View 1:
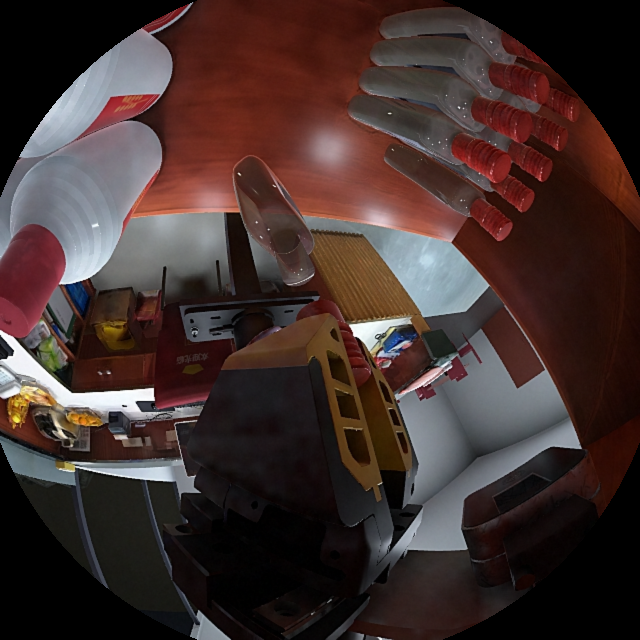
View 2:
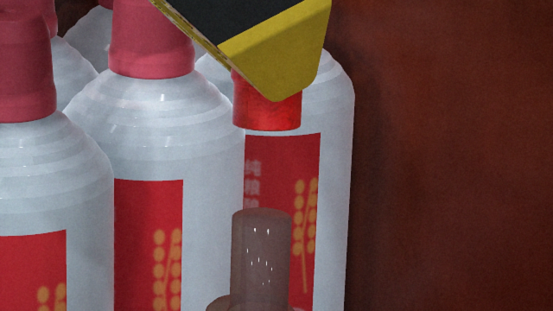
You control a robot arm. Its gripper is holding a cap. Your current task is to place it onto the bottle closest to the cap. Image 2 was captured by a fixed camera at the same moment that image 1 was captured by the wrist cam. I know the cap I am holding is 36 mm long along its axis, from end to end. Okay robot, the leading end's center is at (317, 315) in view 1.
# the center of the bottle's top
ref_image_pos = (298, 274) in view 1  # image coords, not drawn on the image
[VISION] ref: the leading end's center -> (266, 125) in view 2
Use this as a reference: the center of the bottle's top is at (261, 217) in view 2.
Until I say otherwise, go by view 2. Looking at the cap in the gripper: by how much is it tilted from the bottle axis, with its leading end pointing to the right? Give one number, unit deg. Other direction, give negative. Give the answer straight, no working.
0

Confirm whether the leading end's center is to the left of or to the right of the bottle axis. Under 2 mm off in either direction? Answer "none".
none

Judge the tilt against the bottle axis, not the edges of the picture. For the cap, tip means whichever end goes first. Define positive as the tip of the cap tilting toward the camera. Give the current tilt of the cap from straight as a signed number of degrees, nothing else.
8

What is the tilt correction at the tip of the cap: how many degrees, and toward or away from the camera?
8° away from the camera
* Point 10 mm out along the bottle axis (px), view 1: (304, 287)
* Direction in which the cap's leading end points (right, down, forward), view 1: [-0.29, -0.71, 0.64]
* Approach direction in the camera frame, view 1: [-0.34, -0.78, 0.53]
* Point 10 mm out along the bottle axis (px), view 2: (262, 187)
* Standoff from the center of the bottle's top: 3.0 cm
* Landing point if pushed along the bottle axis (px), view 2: (263, 217)
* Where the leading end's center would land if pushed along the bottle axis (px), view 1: (299, 273)
